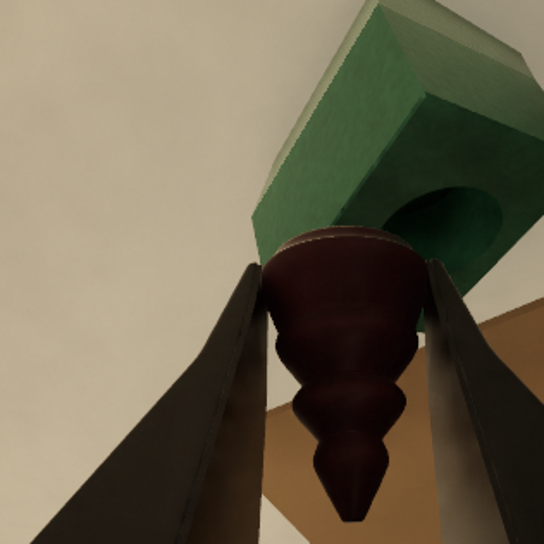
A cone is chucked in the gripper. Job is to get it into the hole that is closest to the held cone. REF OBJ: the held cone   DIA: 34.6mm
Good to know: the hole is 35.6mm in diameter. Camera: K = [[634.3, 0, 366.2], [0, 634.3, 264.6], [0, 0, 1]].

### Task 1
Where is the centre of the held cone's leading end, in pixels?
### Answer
[344, 256]
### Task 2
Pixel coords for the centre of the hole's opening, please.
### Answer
[439, 237]
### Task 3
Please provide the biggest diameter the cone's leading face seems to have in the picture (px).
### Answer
142 px
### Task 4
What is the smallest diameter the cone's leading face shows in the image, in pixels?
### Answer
67 px
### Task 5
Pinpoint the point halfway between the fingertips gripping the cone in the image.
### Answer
[349, 284]
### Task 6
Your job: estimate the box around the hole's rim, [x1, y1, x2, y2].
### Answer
[373, 186, 502, 280]
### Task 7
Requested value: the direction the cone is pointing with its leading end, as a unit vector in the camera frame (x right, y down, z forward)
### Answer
[-0.04, -0.89, 0.46]
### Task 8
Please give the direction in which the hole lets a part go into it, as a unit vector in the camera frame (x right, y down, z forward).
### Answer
[-0.25, -0.75, 0.61]
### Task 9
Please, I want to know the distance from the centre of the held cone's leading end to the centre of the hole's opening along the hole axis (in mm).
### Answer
20.2 mm
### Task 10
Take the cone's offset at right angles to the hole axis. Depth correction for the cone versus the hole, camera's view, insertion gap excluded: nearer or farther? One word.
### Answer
farther
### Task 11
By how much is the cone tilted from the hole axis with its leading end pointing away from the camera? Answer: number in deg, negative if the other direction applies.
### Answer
-9
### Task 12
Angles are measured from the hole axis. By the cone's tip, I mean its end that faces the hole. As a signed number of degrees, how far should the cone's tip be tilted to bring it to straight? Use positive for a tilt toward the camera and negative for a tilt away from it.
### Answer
-9°
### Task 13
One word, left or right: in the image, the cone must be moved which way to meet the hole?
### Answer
right
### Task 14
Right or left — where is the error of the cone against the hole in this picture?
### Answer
Left
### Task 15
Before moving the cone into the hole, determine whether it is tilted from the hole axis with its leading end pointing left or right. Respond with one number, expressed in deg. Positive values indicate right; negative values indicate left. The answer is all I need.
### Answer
15
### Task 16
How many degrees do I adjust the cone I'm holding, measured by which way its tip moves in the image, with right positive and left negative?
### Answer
-15°
